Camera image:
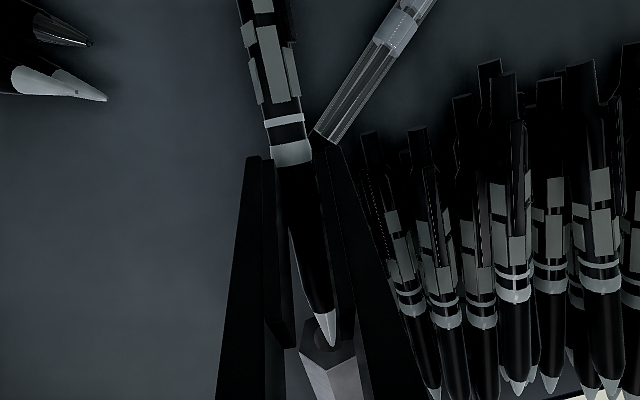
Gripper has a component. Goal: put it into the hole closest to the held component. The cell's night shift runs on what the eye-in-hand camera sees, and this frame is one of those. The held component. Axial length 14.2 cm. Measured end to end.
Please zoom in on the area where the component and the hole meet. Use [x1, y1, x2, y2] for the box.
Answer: [230, 220, 400, 390]
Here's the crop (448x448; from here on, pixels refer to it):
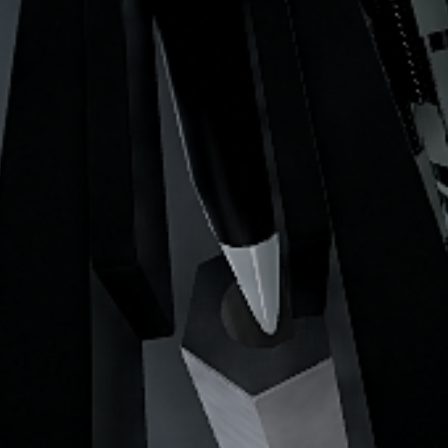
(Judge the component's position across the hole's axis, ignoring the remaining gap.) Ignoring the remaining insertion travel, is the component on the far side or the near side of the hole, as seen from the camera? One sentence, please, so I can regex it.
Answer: It is on the near side.
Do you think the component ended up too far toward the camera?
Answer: Yes
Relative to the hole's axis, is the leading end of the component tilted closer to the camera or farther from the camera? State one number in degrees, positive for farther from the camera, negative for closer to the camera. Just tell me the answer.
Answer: -20
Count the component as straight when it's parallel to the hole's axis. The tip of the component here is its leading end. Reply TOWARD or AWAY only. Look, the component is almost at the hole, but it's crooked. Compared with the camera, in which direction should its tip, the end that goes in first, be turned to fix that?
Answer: AWAY
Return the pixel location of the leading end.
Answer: (270, 329)
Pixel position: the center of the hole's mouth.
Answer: (264, 306)
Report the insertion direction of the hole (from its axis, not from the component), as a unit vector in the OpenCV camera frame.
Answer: [0.18, 0.81, 0.56]
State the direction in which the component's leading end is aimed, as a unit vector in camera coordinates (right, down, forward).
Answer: [0.19, 0.95, 0.23]
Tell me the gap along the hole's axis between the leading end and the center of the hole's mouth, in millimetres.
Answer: 1.9 mm
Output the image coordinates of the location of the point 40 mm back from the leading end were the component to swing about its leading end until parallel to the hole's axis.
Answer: (207, 108)
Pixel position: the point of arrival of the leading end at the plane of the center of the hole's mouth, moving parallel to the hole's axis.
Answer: (272, 337)
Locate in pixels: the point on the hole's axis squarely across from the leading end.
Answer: (261, 297)
